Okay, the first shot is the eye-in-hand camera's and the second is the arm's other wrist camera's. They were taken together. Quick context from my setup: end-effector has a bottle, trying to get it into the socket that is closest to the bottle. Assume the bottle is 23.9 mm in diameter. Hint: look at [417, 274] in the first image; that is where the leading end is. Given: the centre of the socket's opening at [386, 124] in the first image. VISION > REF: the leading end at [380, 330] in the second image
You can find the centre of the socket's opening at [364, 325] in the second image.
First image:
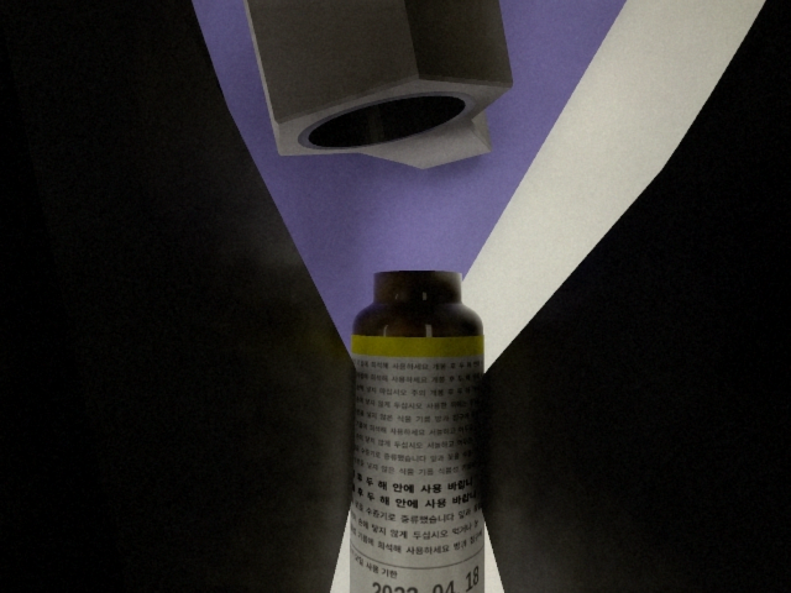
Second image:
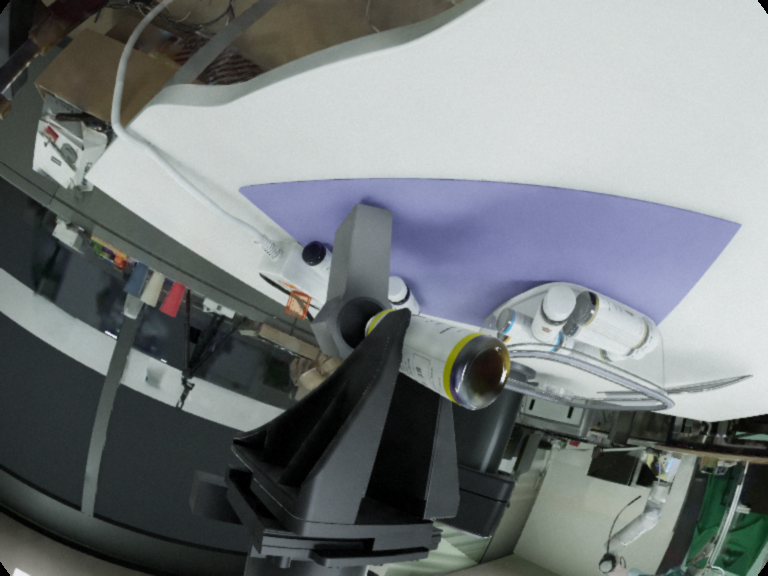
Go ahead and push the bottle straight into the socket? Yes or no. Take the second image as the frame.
No. Tilt the bottle's tail end 13° toward the top of the picture and 7° toward the viewer, pivoting on its leading end. Shift the bottle 3 mm toward the top of the picture. Then slide it straight in.
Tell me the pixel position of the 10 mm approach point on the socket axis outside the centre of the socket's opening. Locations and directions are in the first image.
[398, 179]
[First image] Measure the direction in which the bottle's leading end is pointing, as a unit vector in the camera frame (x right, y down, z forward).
[0.00, -1.00, 0.03]
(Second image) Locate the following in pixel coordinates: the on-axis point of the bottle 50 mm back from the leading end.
[446, 358]
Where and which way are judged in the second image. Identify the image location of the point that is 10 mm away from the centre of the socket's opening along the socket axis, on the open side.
[370, 325]
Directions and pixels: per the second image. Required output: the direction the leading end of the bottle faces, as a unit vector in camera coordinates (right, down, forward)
[-0.47, -0.09, 0.88]
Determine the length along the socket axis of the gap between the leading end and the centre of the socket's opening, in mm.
28 mm
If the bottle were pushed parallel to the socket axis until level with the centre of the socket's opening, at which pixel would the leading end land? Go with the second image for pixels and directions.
[363, 331]
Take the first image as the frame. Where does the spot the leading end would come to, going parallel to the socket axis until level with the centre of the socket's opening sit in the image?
[385, 120]
